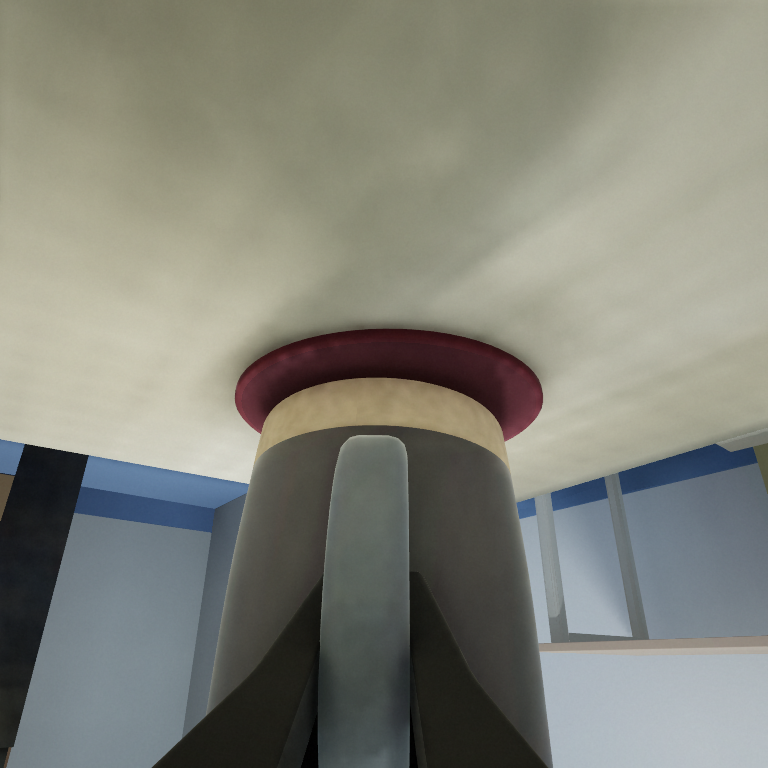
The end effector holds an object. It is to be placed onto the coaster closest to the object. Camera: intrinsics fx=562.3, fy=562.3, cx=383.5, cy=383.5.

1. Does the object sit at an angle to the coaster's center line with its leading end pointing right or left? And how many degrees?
1° right
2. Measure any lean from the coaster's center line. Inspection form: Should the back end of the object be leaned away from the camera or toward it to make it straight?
The back end should be leaned 5° away from the camera.
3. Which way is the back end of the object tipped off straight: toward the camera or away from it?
The back end is tipped toward the camera.
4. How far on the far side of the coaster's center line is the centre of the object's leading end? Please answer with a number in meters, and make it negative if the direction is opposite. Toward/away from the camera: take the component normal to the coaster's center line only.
0.007
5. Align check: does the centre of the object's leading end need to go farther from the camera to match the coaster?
no
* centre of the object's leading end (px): [383, 440]
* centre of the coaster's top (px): [388, 415]
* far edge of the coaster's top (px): [387, 464]
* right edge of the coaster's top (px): [539, 416]
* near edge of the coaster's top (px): [389, 335]
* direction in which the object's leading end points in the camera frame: [0.02, -0.84, 0.54]
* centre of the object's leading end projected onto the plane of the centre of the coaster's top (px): [383, 424]
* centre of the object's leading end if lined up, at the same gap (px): [388, 431]
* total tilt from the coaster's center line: 6°
